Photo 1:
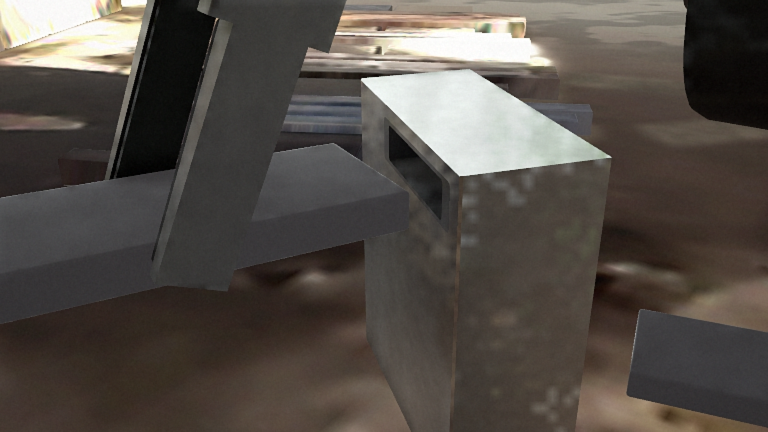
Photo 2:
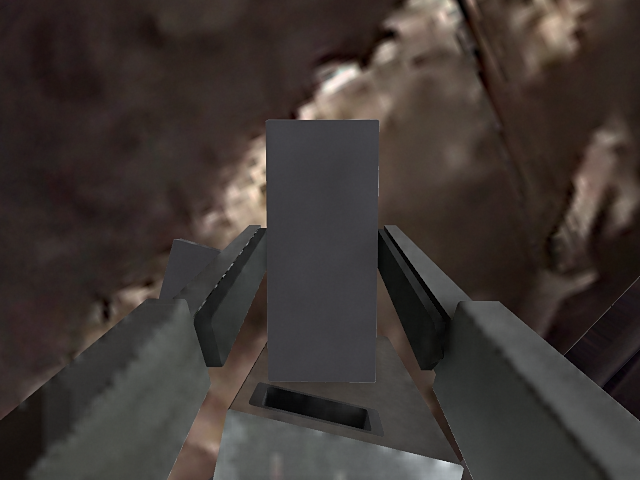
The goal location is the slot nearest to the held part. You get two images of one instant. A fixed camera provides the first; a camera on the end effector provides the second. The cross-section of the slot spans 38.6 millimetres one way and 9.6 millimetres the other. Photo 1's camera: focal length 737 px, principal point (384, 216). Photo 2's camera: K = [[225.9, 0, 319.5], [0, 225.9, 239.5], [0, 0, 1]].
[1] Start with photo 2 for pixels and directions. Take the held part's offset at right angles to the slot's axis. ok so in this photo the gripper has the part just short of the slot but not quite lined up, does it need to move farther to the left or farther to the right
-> farther to the right
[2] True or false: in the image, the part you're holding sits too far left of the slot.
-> True
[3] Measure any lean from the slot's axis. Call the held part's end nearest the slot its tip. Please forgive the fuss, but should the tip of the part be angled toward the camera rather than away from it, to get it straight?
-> Yes
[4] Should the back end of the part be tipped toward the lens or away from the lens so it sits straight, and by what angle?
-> Away from the lens, 3°
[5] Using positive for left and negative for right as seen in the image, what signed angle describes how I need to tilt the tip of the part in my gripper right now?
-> 12°
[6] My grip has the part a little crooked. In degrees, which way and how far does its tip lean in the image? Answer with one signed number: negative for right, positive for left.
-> -12°
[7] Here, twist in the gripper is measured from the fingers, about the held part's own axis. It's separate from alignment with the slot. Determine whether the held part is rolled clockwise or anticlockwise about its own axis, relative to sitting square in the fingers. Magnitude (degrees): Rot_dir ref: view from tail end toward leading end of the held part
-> 0 degrees
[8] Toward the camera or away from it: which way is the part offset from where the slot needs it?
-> Away
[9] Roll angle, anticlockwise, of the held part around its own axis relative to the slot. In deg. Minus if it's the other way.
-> +1
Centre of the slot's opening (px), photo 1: (412, 169)
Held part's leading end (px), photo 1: (369, 182)
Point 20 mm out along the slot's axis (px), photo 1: (329, 179)
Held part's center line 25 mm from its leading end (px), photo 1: (267, 202)
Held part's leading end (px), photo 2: (321, 375)
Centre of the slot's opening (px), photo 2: (316, 407)
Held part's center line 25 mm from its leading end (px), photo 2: (321, 308)
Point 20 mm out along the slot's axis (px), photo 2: (328, 353)
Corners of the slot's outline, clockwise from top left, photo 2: (268, 386), (367, 409), (372, 431), (260, 404)
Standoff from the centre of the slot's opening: 11 mm
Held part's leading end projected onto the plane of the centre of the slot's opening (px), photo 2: (315, 403)
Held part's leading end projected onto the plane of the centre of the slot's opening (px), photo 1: (413, 177)
